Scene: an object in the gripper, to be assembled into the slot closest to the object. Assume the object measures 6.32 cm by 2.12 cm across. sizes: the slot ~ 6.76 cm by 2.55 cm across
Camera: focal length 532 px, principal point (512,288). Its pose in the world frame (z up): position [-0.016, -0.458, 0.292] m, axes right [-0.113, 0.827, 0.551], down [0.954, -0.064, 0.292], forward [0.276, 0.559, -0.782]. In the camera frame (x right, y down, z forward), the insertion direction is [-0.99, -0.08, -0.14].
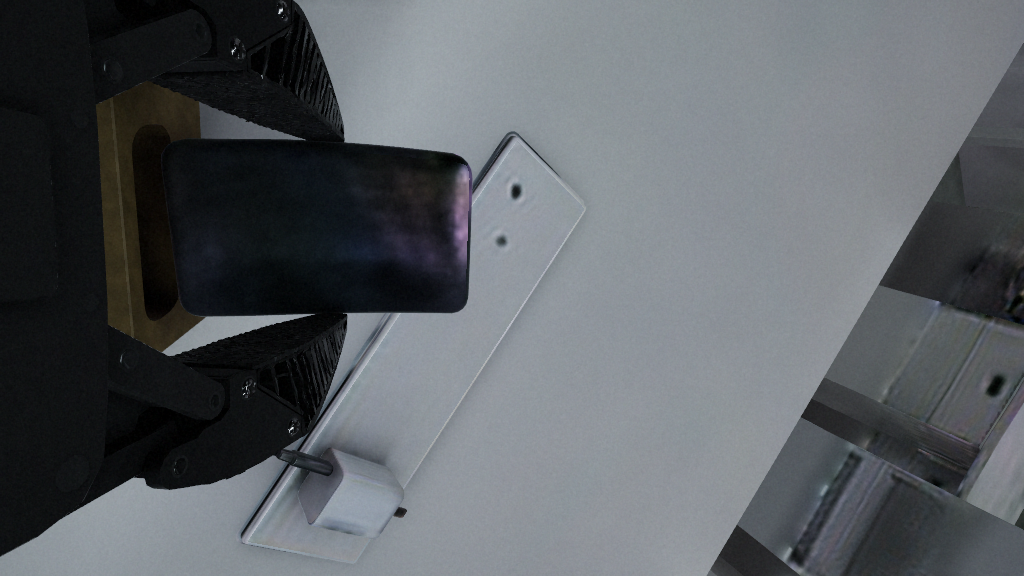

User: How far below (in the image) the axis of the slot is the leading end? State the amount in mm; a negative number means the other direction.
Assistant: 0.3

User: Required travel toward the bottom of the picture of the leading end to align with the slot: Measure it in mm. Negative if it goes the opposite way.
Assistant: -0.3

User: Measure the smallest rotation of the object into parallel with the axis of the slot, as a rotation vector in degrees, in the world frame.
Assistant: [4, 1, -3]

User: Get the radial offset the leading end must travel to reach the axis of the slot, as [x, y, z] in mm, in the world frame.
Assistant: [-0.3, 0.0, -0.1]

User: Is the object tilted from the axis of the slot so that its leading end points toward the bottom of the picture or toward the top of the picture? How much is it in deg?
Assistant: 4 deg down

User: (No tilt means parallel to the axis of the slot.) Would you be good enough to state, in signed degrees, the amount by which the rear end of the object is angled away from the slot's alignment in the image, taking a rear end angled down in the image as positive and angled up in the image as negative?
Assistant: -4°

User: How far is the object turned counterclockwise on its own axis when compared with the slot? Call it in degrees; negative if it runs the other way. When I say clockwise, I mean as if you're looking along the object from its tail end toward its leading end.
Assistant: -1

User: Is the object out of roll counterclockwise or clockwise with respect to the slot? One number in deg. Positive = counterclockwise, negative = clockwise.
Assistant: -1

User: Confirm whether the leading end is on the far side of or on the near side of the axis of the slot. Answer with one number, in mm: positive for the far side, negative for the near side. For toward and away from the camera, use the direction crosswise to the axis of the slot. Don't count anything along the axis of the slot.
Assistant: 0.0

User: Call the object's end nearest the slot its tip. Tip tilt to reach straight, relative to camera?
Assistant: 3° away from the camera.

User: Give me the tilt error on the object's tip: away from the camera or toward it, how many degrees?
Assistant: Toward the camera, 3°
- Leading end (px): (172,226)
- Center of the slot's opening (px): (158,224)
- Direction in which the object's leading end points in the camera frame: [-0.98, 0.00, -0.19]
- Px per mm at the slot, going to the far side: 1.5
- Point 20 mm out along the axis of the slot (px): (219,229)
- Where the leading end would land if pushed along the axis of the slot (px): (158,225)
